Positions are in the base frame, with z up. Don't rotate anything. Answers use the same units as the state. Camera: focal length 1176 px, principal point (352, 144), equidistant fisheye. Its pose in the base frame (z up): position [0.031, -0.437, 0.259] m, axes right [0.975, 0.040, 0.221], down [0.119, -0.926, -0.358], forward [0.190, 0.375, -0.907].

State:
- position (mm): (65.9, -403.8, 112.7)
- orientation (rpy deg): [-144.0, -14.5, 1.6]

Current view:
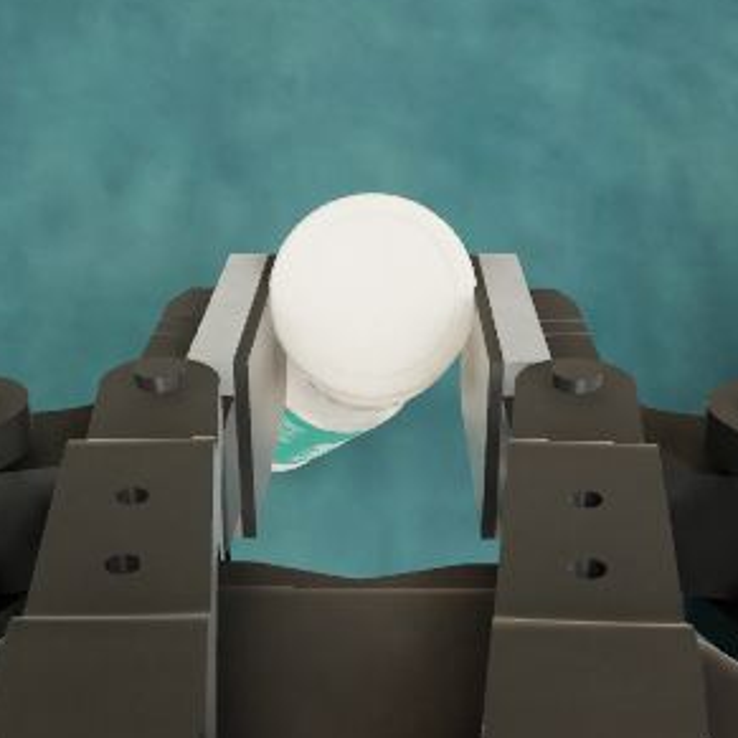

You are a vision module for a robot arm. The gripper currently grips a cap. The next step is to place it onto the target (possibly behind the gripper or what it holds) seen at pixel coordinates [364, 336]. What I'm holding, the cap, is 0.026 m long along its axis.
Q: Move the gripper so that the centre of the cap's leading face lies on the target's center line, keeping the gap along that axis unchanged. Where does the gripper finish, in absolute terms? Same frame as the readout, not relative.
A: (65.8, -405.6, 112.7)
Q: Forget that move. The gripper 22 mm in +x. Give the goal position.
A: (87.9, -403.8, 112.7)
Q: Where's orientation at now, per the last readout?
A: [-144.0, -14.5, 1.6]
